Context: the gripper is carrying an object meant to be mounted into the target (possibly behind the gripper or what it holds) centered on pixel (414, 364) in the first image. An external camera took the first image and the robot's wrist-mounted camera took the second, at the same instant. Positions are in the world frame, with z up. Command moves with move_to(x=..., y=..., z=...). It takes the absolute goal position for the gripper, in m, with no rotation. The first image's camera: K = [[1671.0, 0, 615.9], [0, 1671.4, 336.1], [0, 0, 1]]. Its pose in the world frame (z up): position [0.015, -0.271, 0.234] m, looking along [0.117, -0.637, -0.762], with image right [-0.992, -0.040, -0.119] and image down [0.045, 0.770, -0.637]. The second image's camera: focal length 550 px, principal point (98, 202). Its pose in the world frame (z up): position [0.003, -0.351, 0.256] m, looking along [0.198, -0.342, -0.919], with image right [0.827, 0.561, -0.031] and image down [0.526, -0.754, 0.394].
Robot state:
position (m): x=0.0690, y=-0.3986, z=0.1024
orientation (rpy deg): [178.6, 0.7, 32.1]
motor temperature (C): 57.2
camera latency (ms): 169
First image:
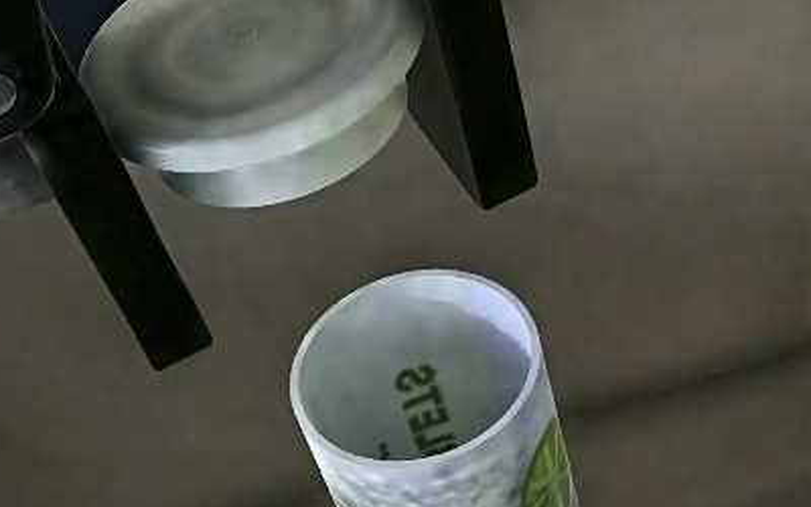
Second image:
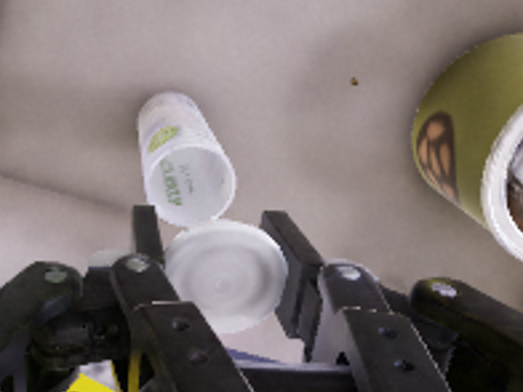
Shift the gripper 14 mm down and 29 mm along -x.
move_to(x=0.0400, y=-0.3986, z=0.0884)
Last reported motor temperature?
57.2 C
